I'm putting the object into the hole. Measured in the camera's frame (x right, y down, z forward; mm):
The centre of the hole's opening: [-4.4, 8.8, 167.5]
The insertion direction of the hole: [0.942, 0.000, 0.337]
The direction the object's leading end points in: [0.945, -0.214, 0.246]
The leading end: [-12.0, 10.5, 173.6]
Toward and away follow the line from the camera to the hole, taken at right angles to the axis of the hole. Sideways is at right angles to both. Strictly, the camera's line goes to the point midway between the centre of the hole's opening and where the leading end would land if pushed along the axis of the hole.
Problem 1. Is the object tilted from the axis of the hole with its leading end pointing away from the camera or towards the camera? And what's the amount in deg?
Towards, 6°
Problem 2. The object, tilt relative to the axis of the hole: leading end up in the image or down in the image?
Up
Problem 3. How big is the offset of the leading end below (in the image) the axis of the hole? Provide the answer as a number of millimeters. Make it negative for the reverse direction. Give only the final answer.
1.2
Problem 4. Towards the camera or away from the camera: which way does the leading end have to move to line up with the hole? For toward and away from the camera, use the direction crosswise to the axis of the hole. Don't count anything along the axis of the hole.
Towards
